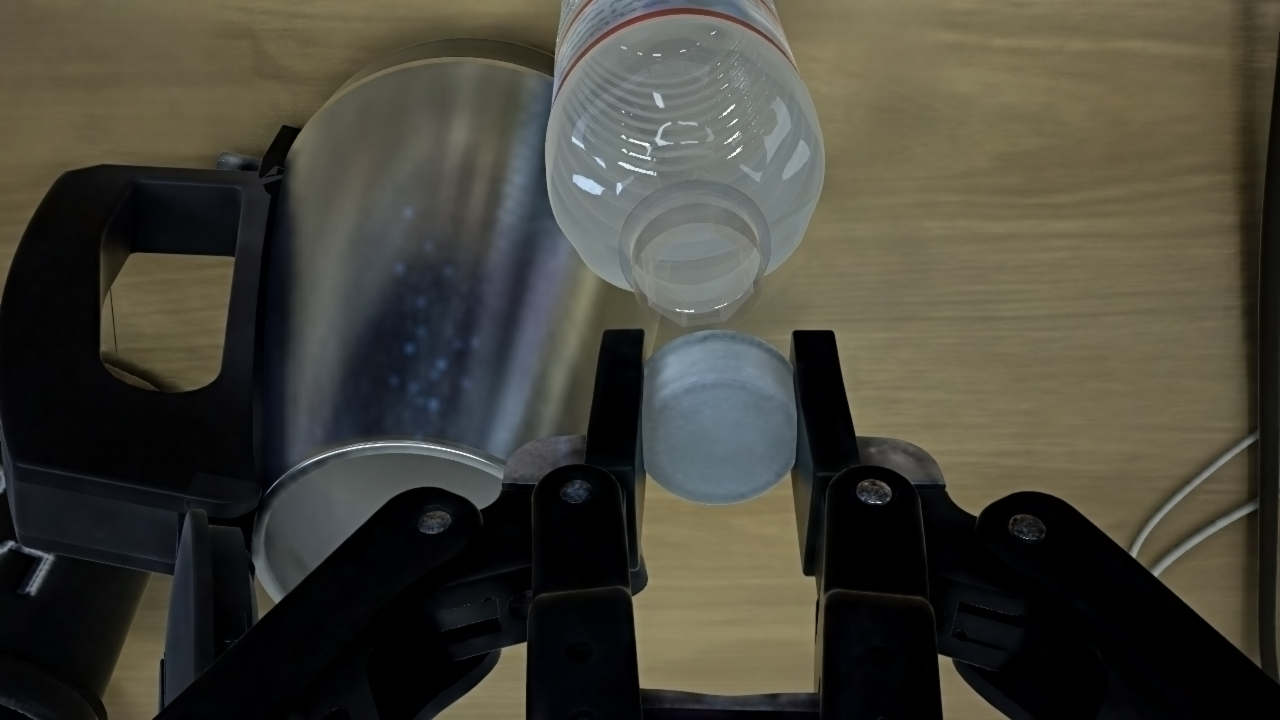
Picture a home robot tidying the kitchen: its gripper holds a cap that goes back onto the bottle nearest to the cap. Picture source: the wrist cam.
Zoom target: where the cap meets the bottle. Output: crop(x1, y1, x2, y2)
crop(560, 150, 900, 490)
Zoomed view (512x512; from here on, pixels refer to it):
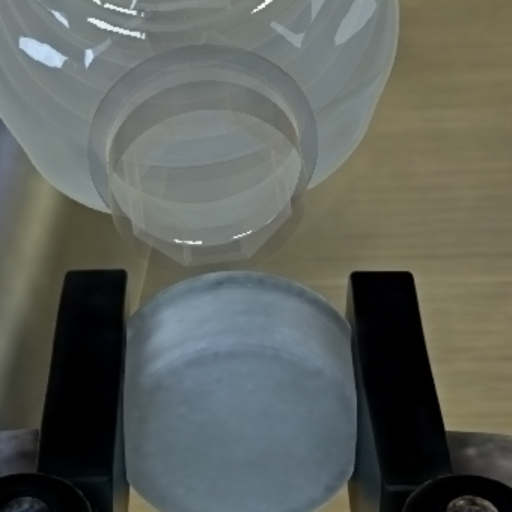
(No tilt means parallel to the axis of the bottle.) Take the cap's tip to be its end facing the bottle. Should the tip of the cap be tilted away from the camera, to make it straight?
No
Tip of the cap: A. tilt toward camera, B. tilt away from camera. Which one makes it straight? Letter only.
A
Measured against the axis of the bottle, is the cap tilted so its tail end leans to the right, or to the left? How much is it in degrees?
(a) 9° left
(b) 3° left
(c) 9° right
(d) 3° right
b
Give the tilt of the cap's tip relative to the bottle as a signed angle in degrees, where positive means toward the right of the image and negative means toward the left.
+3°
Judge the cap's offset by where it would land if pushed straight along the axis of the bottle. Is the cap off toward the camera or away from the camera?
away from the camera
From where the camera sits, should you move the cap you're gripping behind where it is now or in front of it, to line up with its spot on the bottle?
In front
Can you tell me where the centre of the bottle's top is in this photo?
x=208, y=197
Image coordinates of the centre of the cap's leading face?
x=235, y=378
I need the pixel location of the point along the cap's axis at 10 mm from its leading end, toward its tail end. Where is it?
x=237, y=432
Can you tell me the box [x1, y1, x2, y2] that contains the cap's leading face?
[107, 269, 363, 478]
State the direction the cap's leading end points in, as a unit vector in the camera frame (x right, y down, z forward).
[0.04, -0.55, 0.84]
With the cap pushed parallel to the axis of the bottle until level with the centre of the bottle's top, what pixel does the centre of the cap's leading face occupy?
x=215, y=226
